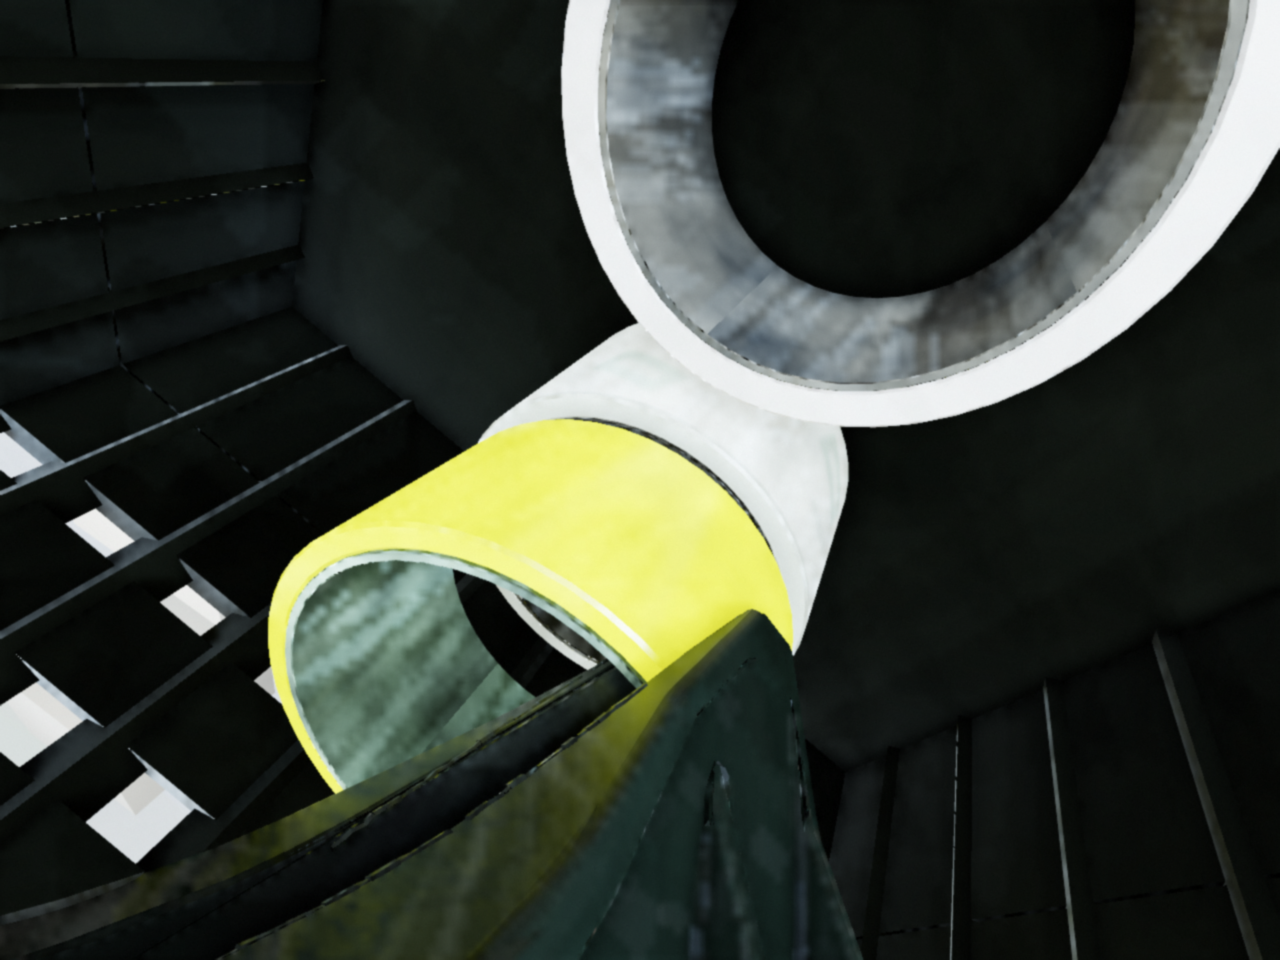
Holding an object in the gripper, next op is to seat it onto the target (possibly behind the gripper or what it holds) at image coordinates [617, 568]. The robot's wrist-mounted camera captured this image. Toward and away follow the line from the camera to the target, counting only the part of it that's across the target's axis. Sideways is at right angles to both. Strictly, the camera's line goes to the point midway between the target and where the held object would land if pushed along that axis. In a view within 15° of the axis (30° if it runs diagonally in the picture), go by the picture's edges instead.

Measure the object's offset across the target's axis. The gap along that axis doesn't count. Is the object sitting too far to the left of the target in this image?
No
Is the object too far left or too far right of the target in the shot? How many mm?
Right, 1 mm
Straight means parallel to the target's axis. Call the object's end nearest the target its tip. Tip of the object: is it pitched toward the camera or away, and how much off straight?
Away, 9°
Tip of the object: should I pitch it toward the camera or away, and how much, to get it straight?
Toward, 9°
